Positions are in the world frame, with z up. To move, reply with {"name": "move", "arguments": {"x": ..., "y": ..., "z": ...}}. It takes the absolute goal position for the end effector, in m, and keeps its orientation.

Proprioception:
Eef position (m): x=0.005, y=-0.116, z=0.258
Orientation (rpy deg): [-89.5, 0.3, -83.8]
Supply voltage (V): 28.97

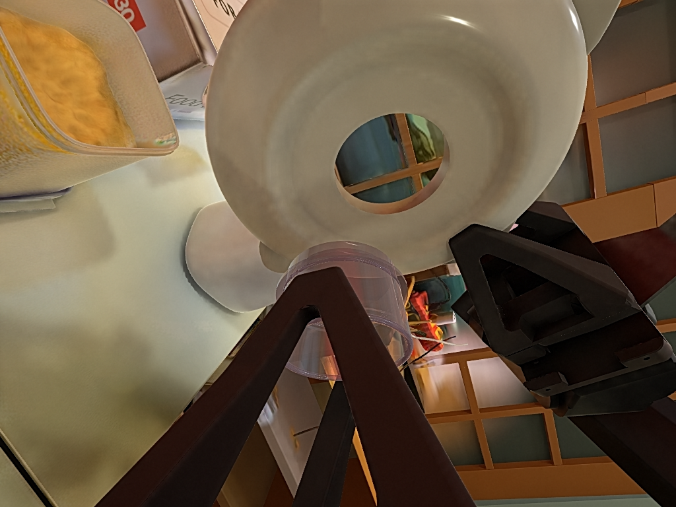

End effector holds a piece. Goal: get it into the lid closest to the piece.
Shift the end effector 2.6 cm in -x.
{"name": "move", "arguments": {"x": -0.021, "y": -0.116, "z": 0.258}}
